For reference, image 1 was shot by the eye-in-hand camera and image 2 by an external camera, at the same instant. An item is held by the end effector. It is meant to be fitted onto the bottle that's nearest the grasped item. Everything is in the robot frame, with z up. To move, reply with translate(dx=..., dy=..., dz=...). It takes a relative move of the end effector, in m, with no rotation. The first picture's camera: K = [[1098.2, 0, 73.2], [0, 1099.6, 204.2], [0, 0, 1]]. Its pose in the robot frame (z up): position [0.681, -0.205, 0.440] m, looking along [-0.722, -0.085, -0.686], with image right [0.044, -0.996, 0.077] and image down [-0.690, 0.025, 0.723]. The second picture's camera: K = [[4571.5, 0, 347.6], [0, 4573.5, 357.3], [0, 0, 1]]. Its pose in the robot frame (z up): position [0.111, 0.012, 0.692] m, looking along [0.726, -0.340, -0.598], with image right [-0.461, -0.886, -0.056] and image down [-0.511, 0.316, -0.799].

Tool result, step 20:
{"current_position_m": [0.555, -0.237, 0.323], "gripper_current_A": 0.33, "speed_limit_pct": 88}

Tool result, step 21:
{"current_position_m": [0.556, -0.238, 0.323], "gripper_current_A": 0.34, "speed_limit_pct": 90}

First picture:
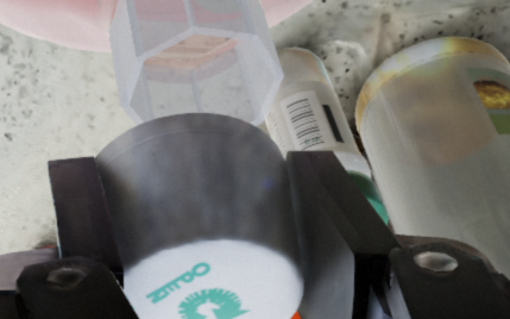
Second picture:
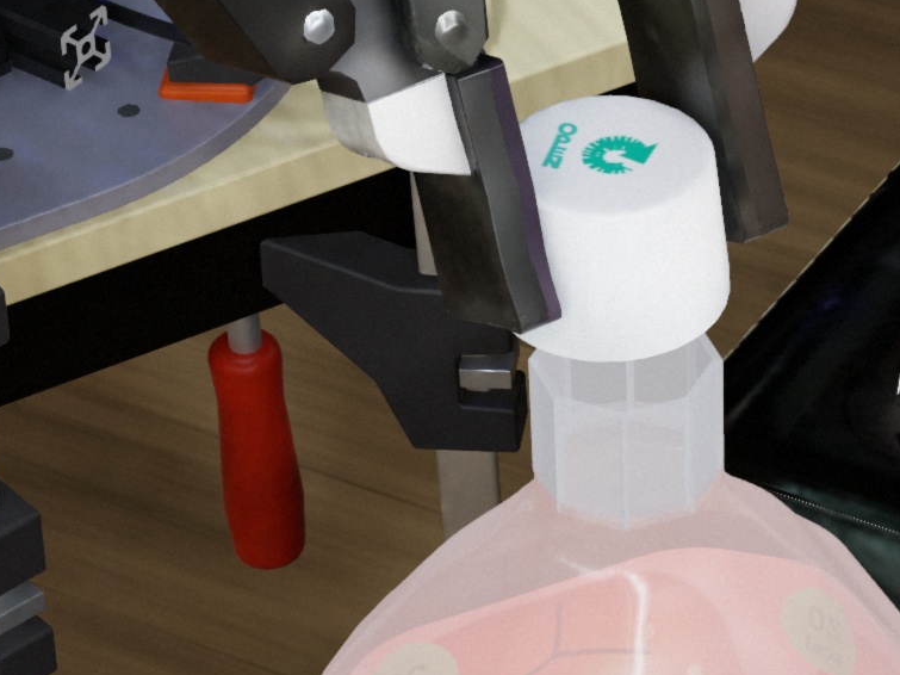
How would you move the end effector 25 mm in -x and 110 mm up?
translate(dx=-0.025, dy=0.000, dz=0.110)
